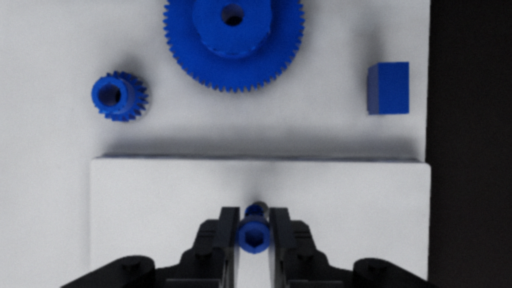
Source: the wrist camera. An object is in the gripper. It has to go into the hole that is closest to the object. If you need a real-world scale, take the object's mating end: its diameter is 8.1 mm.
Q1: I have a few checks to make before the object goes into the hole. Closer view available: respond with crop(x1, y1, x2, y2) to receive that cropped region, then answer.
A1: crop(200, 160, 300, 260)
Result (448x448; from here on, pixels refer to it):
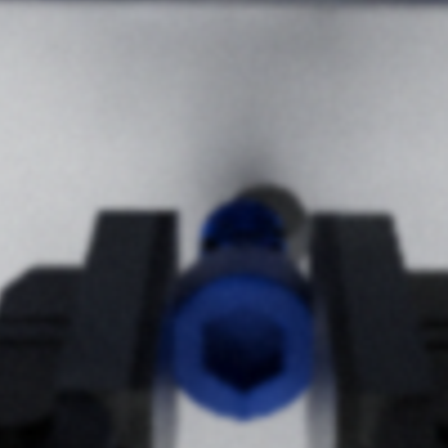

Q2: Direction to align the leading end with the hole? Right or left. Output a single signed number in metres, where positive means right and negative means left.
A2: 0.002

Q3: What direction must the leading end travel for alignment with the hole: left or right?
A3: Right

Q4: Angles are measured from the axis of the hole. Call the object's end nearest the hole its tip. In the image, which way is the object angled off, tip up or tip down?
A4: Tip up

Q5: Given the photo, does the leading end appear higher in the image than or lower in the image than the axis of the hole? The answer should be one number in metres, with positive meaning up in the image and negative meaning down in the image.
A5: 0.000
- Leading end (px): (242, 237)
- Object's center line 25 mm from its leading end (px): (243, 334)
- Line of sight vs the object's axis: 19 degrees
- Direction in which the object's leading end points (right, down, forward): [-0.01, -0.16, 0.99]
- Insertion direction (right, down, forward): [0.00, -0.04, 1.00]
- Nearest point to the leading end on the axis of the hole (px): (266, 237)
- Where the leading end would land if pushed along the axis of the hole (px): (242, 231)
